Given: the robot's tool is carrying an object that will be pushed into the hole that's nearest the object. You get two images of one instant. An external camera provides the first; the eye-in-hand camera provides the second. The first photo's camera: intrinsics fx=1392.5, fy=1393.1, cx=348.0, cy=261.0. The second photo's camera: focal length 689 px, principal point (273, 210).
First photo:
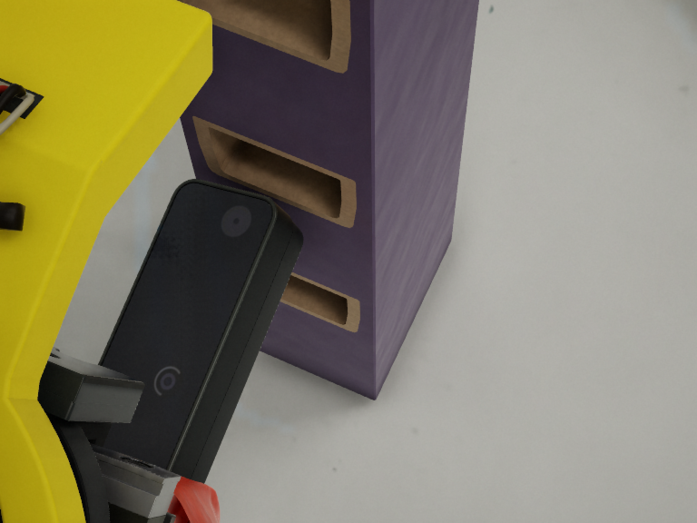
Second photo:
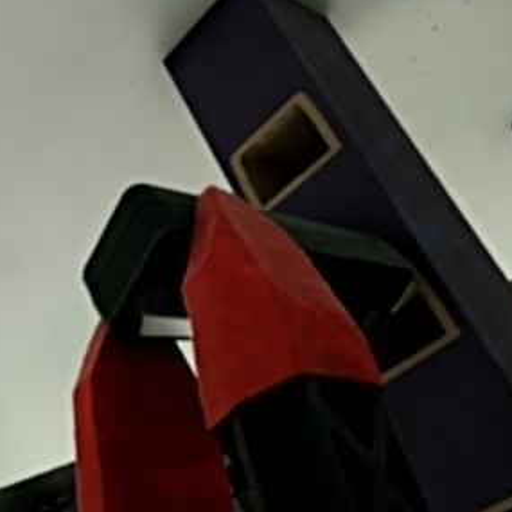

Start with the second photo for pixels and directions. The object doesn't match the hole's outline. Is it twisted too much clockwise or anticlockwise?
anticlockwise
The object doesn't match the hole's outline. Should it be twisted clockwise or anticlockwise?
clockwise
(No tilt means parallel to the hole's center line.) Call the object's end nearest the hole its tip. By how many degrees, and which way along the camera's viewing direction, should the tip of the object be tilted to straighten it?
6° away from the camera
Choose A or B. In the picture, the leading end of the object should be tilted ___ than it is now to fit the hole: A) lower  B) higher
B
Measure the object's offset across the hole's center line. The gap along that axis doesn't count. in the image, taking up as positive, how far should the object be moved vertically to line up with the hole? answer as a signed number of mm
-11.6 mm
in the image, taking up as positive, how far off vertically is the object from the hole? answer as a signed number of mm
+11.6 mm
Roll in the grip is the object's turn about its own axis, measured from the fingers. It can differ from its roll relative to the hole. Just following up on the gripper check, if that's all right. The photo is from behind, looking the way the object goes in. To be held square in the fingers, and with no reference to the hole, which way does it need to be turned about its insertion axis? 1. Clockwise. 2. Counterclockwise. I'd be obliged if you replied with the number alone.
1
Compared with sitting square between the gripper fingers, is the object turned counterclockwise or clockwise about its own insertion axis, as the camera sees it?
Counterclockwise
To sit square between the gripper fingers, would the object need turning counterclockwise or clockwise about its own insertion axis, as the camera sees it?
Clockwise
